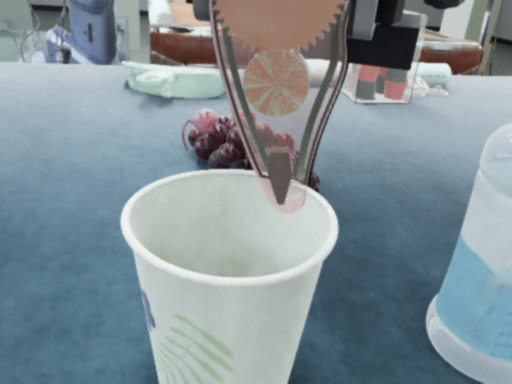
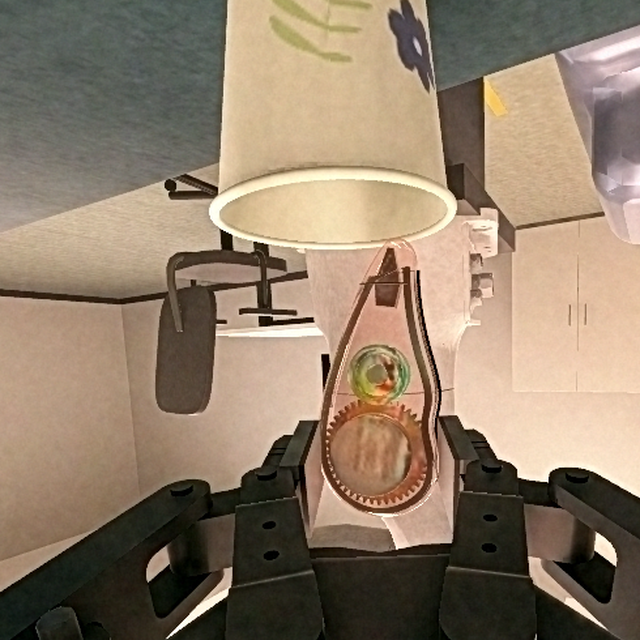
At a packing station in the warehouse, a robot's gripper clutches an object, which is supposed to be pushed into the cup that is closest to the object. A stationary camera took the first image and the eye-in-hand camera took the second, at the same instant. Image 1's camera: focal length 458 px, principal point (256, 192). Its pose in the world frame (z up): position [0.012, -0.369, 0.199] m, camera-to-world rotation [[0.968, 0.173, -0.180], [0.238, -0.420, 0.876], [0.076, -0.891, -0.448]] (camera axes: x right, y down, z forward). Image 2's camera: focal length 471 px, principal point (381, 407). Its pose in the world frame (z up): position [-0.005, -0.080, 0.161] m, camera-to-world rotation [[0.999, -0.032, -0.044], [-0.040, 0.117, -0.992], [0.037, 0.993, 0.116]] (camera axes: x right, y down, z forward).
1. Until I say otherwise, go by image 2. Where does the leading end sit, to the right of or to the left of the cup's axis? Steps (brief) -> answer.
Leading end at (399, 240), cup at (340, 222)
Gap along the axis ≈ 6.3 mm
Pushed straight in, it lands at (399, 219)
Its miss has a component of 59.0 px to the right
Scale that way ≈ 3.19 px/mm
Offset = 59.0 / 3.19 = 18.5 mm
Final answer: right
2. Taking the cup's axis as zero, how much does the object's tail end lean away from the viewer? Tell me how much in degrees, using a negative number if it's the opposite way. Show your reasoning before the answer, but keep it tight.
If it were straight, the object would be seen about 77° from end-on
It's seen about 78° from end-on
Its tail end leans 78 - 77 = 1° away from the viewer, so its leading end points toward the viewer
Final answer: 1
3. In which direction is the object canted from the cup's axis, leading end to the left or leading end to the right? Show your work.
Leading end at (399, 240)
50 mm back along its center line: (388, 398)
If it were straight, that would be at (404, 399)
The difference has a component of 15.6 px to the left
At about 3.05 px/mm, that's 15.6 / 3.05 = 5.1 mm
Its tail end leans asin(5.1 / 50) = 6° that way, so its leading end points to the right
Final answer: right
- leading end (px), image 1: (288, 207)
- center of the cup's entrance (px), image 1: (235, 212)
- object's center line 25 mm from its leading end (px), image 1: (289, 136)
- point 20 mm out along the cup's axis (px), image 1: (238, 160)
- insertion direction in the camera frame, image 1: [-0.08, 0.89, 0.45]
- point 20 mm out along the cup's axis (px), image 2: (343, 287)
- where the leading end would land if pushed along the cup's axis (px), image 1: (286, 223)
